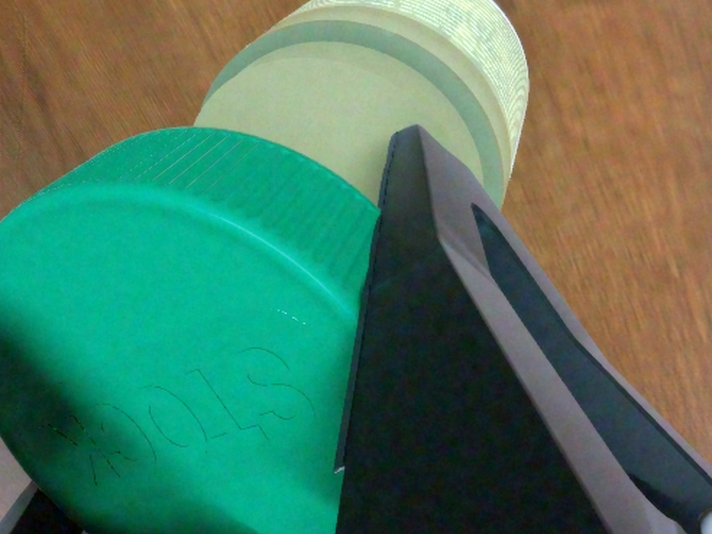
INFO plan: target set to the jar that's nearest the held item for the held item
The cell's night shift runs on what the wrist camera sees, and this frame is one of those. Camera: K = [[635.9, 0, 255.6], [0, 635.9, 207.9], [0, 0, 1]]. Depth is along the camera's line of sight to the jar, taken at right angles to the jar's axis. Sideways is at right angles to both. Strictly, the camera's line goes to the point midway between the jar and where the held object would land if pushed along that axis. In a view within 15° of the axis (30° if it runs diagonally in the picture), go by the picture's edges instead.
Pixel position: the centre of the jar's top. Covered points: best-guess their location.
(317, 206)
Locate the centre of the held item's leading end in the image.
(227, 335)
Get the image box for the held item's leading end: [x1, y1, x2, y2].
[45, 125, 454, 503]
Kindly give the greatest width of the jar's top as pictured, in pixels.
308
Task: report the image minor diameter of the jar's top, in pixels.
249
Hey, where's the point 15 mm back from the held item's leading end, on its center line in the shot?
(181, 399)
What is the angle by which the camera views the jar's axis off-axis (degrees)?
36.3
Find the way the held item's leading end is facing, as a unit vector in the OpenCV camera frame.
[0.37, -0.40, 0.84]
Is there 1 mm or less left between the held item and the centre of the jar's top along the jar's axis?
No
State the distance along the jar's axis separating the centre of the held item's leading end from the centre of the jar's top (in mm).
37
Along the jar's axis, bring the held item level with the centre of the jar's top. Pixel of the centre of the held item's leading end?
(310, 215)
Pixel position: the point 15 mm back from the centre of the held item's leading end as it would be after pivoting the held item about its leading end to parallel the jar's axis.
(177, 406)
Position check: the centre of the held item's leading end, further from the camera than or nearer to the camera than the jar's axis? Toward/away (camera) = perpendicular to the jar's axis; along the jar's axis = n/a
Further
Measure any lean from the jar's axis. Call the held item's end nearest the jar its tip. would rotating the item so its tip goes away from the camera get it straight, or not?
no
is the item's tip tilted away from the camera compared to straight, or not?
yes
